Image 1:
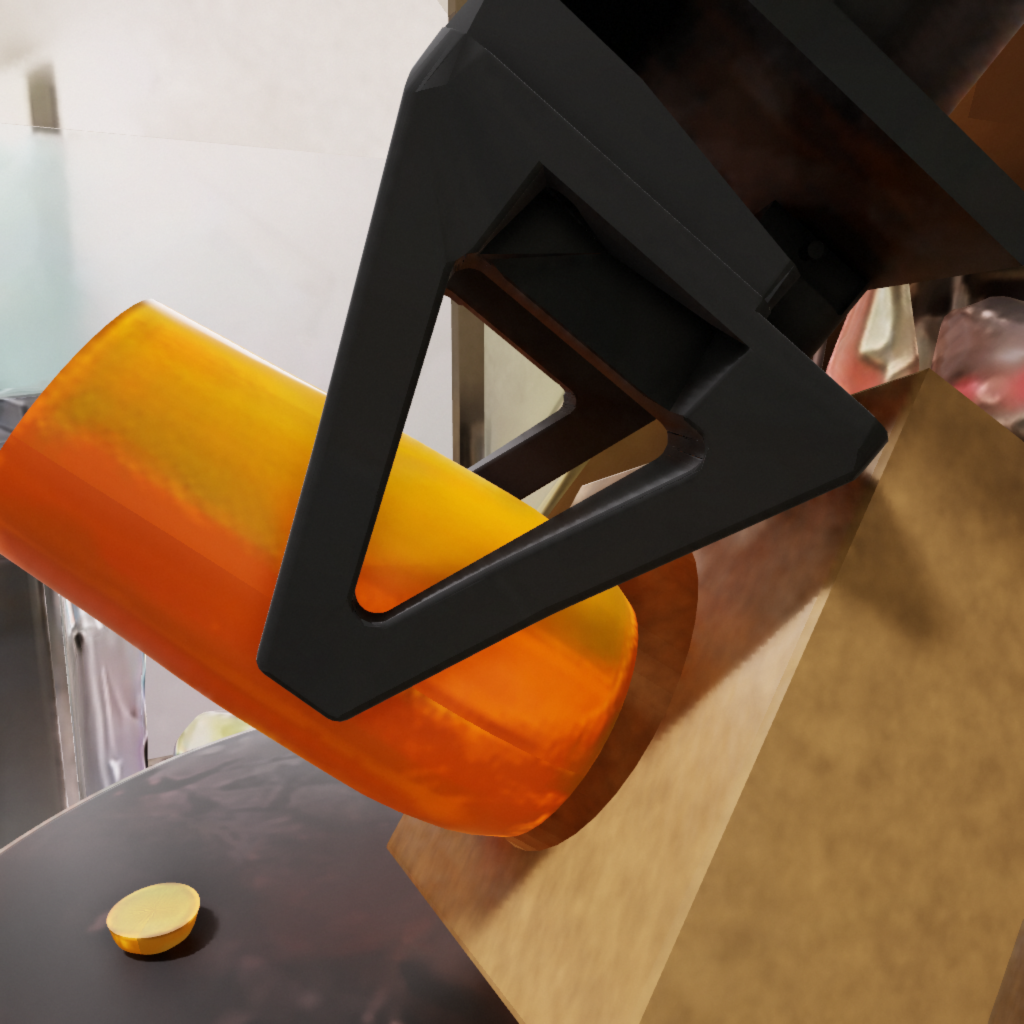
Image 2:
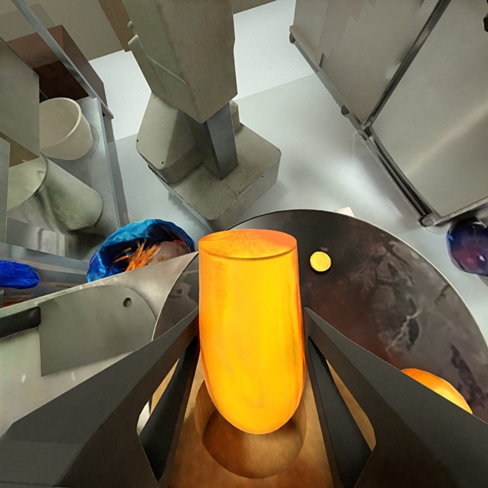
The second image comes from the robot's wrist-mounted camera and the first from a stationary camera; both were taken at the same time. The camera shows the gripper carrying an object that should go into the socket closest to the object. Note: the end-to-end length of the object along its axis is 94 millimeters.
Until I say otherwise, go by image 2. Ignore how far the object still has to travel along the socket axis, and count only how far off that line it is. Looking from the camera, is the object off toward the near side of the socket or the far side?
Far side
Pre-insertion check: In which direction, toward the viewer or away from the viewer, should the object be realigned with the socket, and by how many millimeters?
Toward the viewer, 8 mm
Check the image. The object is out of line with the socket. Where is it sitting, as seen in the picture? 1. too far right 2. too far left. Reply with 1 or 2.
1
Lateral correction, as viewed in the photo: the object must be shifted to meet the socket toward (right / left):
Left
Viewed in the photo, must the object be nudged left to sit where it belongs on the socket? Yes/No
Yes
